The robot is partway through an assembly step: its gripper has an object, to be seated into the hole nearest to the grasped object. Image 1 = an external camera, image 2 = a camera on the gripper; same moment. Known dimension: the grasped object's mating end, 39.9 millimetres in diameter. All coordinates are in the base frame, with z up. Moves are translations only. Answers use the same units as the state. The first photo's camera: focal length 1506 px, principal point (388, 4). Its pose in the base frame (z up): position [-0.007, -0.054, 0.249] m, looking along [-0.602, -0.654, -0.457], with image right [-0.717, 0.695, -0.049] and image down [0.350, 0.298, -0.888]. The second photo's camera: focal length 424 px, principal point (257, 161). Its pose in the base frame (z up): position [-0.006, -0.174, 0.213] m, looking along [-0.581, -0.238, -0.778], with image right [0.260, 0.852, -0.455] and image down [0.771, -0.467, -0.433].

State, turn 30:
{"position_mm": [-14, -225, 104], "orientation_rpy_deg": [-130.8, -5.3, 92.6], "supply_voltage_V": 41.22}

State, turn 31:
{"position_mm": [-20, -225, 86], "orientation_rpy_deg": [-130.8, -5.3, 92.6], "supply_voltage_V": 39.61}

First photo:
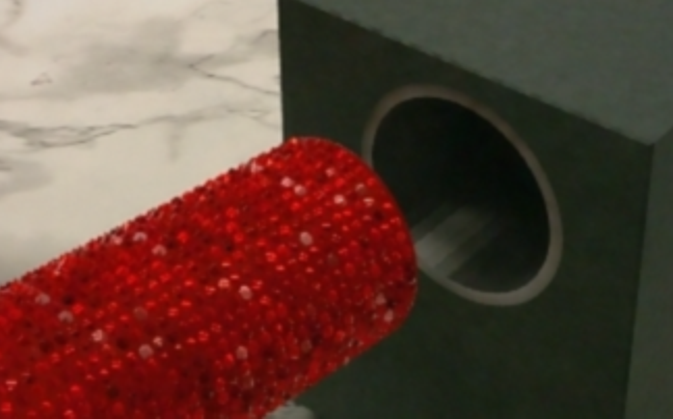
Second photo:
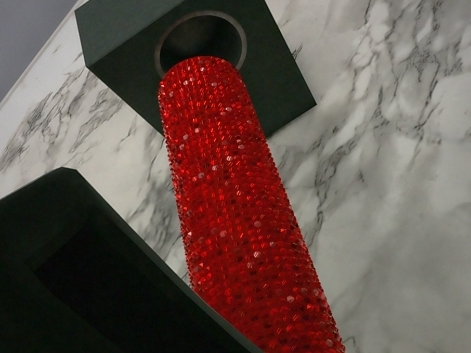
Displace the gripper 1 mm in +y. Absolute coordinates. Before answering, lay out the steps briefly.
Now at [-20, -225, 86]
Move by [0, 1, 0]
x: -20 + 0 = -20
y: -225 + 1 = -224
z: 86 + 0 = 86
So: [-20, -224, 86]
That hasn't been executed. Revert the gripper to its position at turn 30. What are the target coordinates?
[-14, -225, 104]
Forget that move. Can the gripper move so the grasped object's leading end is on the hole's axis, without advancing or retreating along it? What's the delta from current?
[-1, 7, -3]
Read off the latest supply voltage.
39.61 V
